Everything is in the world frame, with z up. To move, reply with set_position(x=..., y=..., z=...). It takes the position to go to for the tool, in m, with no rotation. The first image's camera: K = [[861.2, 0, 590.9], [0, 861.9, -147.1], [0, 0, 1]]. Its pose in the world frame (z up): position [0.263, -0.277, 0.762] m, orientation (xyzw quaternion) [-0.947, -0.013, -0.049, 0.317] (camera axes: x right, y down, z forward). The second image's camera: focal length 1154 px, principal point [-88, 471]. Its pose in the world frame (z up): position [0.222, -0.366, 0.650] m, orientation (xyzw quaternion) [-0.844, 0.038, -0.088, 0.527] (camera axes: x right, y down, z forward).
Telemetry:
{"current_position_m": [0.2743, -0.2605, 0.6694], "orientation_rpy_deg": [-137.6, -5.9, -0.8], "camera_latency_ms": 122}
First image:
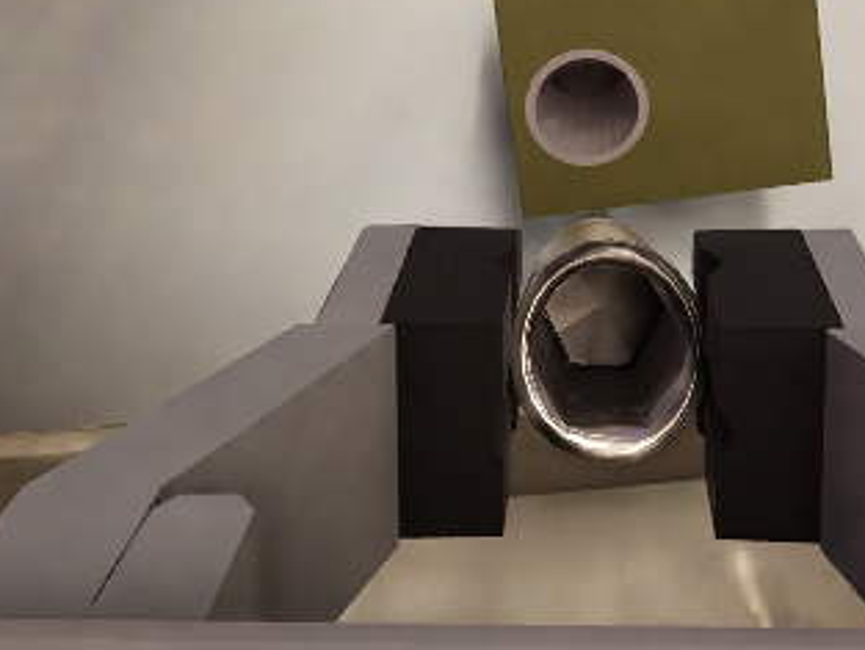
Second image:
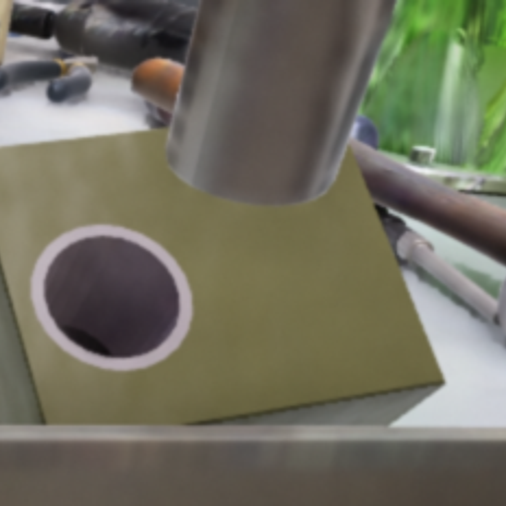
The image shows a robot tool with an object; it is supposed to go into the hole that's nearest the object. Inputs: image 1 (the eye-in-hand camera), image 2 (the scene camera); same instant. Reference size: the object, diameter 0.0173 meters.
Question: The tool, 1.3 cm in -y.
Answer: set_position(x=0.2743, y=-0.2735, z=0.6694)
